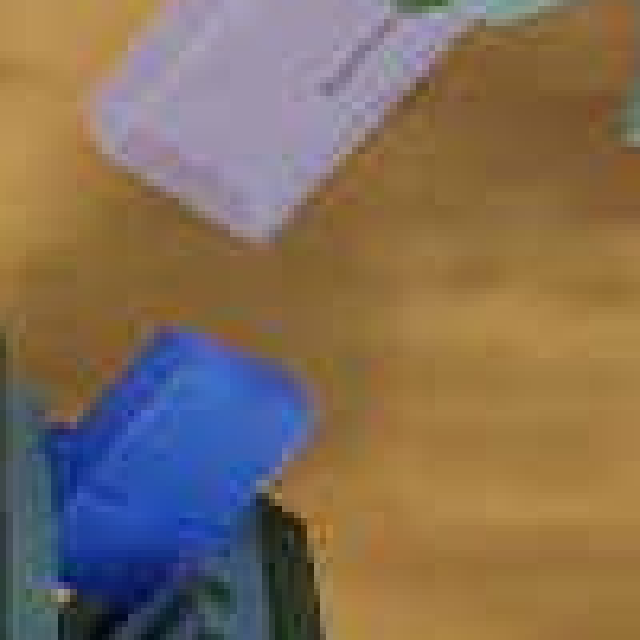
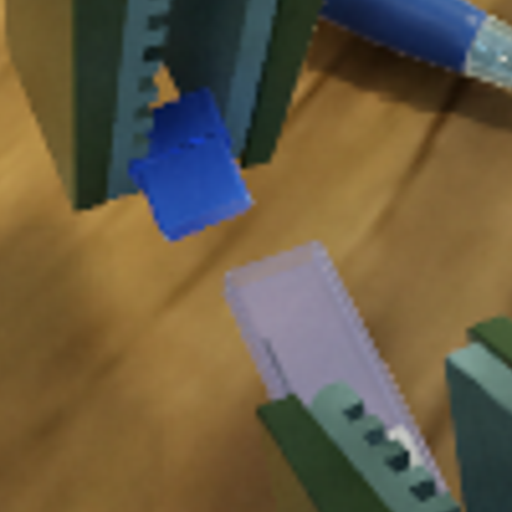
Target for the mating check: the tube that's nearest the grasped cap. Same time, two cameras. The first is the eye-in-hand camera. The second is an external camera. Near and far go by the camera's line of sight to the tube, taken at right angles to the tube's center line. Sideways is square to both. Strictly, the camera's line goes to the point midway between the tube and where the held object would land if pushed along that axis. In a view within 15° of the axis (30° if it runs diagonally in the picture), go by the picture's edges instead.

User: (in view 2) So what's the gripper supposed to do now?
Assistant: Tilt the grasped cap's back end 6° away from the camera, pivoting on its leading end. Twist it 13° counterclockwise, as seen from its back end. Move the grasped cap 3.7 mm right and 8.5 mm away from the camera. Then push it straight in.

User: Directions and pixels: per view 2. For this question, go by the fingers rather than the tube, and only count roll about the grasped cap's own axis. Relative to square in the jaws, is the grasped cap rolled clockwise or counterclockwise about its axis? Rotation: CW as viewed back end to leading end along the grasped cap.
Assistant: clockwise

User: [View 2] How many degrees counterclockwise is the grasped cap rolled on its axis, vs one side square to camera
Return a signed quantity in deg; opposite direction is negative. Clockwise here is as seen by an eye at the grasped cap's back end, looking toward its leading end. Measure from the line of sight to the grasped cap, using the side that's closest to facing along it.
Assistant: -1

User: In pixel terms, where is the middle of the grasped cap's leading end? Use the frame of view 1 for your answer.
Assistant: (242, 367)

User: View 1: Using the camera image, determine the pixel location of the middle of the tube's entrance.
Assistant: (172, 168)

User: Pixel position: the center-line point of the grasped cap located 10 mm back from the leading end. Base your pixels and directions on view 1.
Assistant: (111, 523)

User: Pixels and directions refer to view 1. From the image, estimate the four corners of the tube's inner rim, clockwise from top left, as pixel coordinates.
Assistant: (92, 100), (240, 187), (253, 236), (102, 150)

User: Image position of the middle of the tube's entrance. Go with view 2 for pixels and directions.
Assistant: (271, 267)

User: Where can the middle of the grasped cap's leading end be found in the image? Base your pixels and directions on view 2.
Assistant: (207, 220)

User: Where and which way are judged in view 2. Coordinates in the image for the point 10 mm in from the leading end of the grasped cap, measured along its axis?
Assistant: (172, 137)

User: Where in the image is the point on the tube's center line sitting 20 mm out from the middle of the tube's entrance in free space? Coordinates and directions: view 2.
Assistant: (199, 121)

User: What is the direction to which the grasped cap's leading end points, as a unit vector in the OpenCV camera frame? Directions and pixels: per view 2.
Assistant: [0.32, 0.78, -0.53]

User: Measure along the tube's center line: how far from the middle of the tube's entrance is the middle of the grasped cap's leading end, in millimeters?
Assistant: 3.3 mm

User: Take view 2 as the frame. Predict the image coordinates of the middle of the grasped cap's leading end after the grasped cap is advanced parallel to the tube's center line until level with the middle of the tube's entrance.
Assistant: (220, 247)

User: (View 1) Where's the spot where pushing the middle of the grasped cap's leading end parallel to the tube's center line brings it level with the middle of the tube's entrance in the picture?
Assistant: (286, 320)

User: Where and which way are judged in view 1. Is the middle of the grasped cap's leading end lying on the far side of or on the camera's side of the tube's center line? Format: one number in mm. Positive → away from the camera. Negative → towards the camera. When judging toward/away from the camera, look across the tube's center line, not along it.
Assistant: -3.0

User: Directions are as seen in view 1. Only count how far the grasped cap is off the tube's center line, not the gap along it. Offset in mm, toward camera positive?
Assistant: 3.0 mm
